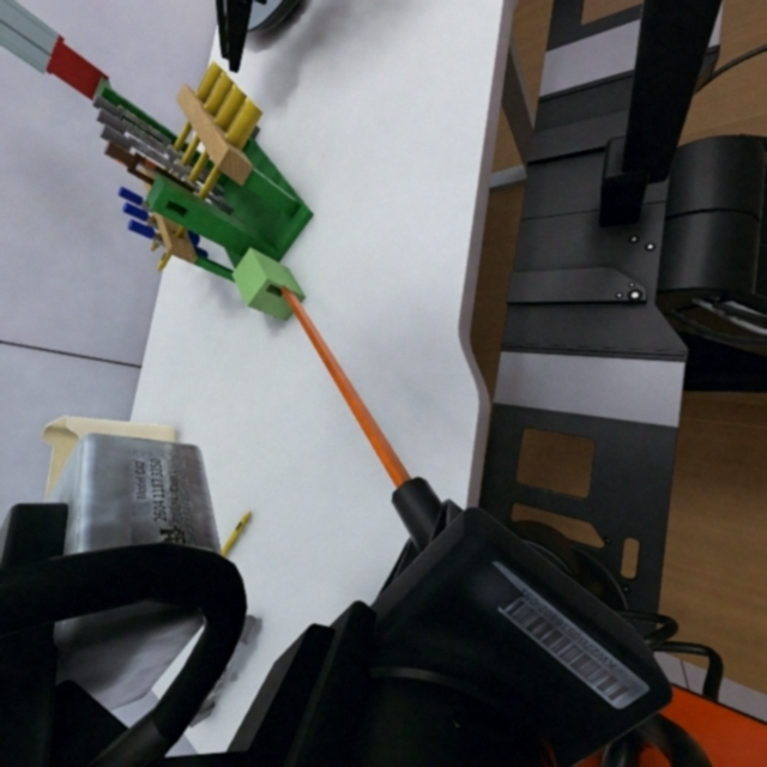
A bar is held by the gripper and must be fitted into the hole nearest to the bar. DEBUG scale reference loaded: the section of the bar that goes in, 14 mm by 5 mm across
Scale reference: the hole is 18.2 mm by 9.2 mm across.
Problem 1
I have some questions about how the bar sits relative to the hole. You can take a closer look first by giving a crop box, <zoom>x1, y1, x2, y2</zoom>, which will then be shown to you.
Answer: <zoom>210, 230, 330, 350</zoom>
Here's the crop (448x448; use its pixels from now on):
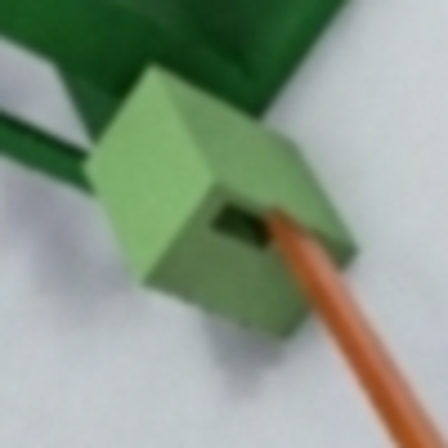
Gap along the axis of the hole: 1.4 mm
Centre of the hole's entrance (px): (245, 226)

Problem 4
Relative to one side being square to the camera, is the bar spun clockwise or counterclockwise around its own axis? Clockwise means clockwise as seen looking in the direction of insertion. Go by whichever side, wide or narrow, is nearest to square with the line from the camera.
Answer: Counterclockwise
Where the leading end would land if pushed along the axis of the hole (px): (278, 208)
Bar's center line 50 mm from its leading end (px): (330, 294)
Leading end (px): (279, 211)

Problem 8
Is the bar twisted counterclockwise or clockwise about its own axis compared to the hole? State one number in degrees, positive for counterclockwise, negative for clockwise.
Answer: -8

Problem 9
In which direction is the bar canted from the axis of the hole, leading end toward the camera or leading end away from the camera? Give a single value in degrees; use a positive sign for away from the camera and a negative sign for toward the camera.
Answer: 14

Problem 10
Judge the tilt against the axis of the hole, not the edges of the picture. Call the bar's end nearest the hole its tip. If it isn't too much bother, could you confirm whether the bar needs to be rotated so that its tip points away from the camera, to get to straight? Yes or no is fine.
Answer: No
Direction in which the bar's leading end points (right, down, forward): [-0.44, -0.60, 0.67]
